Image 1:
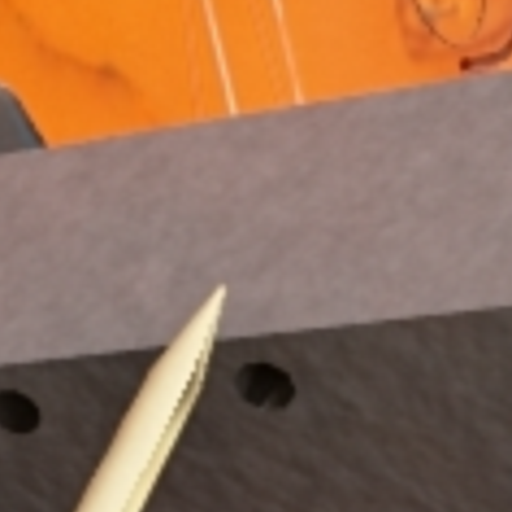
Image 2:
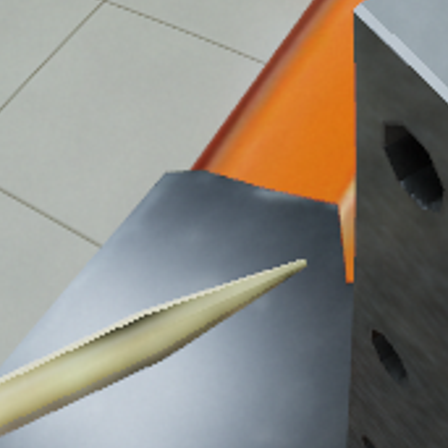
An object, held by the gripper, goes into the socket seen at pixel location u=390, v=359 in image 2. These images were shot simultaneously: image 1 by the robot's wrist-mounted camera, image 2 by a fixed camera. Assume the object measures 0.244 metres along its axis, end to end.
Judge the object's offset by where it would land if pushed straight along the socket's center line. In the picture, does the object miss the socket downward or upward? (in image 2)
It misses upward in the picture.
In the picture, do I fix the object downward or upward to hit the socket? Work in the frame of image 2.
Fix it downward in the picture.
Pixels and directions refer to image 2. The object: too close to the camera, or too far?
Too far
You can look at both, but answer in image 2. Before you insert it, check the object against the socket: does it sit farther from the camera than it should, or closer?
Farther
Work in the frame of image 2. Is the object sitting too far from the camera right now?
Yes
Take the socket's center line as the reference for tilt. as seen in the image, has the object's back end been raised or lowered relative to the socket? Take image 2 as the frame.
it's been raised.
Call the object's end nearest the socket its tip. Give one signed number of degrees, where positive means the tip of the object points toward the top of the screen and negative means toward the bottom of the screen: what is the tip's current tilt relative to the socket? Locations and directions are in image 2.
-4
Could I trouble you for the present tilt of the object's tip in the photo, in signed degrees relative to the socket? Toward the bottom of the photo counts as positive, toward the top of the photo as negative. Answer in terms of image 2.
+4°
